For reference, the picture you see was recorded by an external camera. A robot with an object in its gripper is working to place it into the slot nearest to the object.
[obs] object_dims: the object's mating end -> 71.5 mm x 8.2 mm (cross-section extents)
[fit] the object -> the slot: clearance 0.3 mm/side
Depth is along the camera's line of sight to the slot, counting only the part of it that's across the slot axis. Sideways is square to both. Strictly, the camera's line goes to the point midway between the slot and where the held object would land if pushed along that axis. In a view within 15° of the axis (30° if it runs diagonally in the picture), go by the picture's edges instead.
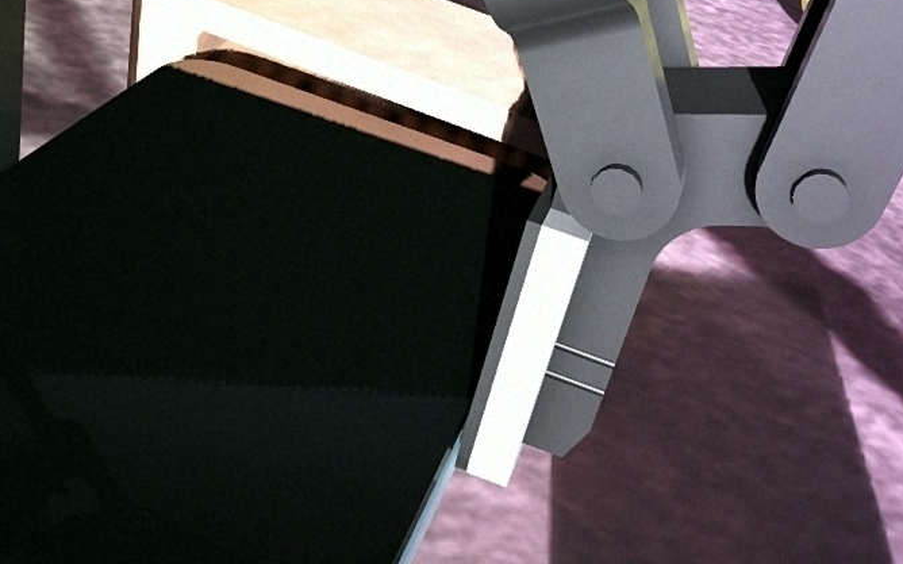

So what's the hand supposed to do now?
Swing the object's back end 3° further from the camera, pivoting on its leading end. Then guide it straight in.
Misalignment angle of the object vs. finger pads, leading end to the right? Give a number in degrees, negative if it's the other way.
0
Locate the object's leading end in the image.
(375, 135)
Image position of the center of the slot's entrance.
(386, 122)
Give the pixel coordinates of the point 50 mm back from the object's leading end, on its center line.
(241, 282)
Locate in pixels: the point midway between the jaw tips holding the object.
(214, 333)
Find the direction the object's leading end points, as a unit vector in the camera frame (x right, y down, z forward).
[0.25, -0.46, 0.85]
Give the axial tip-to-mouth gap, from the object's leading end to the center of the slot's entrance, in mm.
5.1 mm
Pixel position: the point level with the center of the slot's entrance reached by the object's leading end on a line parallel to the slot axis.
(386, 122)
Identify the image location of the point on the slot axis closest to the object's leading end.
(375, 135)
